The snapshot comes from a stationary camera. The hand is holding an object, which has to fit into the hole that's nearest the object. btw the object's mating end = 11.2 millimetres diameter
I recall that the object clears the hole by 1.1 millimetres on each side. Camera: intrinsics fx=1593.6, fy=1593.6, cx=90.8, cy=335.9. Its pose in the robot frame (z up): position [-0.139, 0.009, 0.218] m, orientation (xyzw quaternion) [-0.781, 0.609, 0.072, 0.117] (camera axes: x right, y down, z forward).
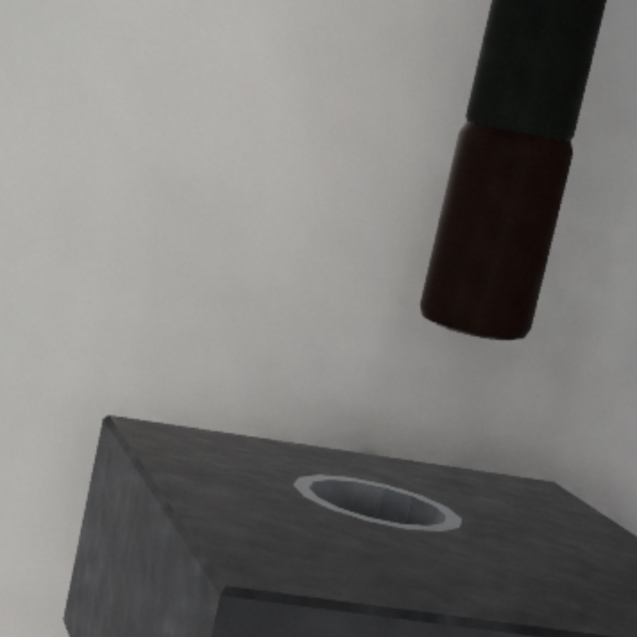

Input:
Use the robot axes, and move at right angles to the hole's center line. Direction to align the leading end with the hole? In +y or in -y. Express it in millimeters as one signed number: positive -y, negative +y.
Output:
-5

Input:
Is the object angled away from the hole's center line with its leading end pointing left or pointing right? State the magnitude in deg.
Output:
Right, 0.3 deg

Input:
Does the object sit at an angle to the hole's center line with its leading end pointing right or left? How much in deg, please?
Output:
Right, 0.3 deg

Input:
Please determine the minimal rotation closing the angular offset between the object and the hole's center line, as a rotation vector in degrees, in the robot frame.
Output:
[0, 1, 0]

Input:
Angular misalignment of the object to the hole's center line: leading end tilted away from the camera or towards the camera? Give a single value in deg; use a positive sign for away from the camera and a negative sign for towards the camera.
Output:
1.3

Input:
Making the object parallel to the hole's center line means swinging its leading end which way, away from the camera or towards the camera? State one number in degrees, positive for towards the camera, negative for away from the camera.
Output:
1.3

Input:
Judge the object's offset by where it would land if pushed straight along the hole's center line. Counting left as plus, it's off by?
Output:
-5 mm

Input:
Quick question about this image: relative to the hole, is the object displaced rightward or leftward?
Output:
It's displaced rightward.

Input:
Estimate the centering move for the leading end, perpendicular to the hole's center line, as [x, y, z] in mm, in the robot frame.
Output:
[-1.8, 4.6, 8.6]

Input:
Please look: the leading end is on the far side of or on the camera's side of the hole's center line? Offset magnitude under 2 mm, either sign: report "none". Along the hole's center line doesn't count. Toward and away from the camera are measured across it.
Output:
Far side
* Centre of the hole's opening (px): (377,501)
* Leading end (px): (472,329)
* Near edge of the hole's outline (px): (372,518)
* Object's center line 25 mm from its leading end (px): (530,79)
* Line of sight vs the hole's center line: 76.5 deg
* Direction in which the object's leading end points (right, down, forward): [-0.18, 0.96, 0.19]
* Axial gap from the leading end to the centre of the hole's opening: 17 mm
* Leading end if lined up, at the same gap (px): (417,328)
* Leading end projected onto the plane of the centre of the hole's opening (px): (432,495)
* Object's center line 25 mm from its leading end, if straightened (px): (531,79)
